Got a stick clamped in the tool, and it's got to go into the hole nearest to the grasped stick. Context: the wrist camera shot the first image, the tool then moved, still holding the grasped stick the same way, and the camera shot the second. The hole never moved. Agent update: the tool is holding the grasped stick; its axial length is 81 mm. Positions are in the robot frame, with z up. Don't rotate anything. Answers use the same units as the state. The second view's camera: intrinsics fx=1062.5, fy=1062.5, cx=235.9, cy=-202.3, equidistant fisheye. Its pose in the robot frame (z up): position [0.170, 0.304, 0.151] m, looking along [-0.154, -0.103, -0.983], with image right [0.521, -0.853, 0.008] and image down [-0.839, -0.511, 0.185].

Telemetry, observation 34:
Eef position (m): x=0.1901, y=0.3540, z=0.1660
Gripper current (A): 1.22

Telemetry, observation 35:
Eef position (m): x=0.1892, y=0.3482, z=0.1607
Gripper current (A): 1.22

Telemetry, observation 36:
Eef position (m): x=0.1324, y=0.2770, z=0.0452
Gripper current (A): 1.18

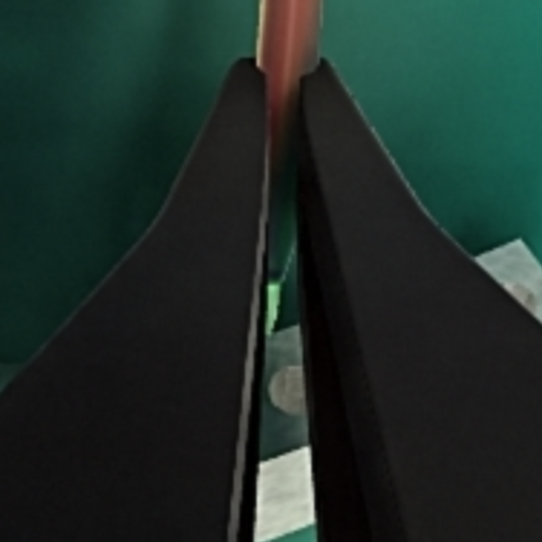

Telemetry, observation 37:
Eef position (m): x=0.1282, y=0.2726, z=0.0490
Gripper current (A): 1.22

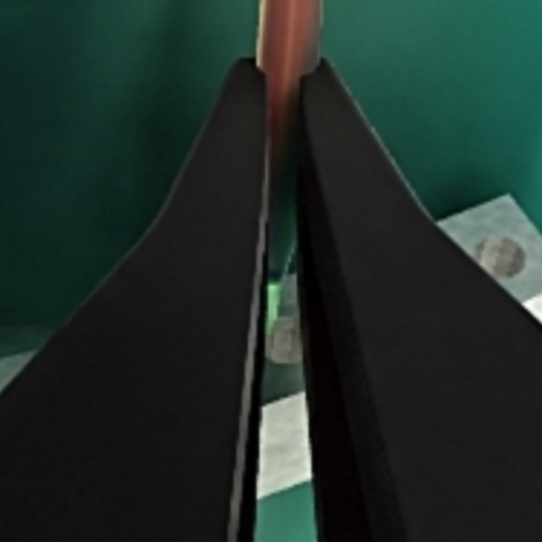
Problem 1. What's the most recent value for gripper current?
1.22 A
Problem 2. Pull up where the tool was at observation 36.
x=0.1324, y=0.2770, z=0.0452
